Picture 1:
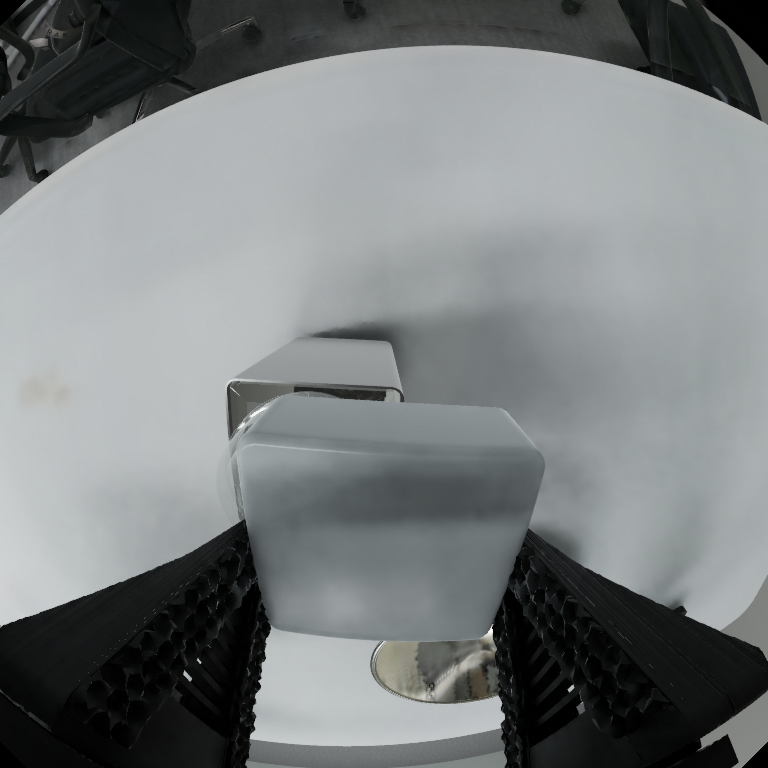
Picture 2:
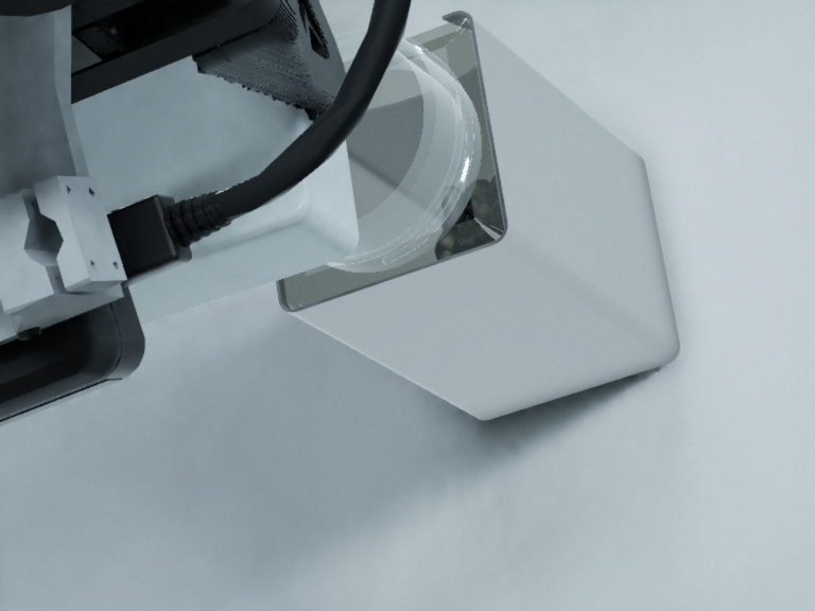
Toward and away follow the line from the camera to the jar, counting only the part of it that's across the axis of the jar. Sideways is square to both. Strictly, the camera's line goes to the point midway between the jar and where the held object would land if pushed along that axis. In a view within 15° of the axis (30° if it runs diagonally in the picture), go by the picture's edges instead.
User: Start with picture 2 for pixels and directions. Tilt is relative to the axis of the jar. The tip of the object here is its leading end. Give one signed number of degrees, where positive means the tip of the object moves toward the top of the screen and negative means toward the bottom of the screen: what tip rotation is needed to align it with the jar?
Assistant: 2

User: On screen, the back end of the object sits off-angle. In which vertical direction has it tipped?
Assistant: Up

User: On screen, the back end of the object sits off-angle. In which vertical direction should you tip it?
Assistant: Down

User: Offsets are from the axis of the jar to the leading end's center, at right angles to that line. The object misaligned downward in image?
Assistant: Yes

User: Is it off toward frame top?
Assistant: No

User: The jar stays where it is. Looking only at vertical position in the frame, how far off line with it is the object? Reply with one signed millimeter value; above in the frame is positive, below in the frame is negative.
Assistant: -20.2 mm

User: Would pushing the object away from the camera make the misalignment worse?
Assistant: Yes

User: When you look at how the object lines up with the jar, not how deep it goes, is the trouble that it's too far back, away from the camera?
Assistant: Yes

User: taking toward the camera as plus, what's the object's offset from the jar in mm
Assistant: -14.0 mm
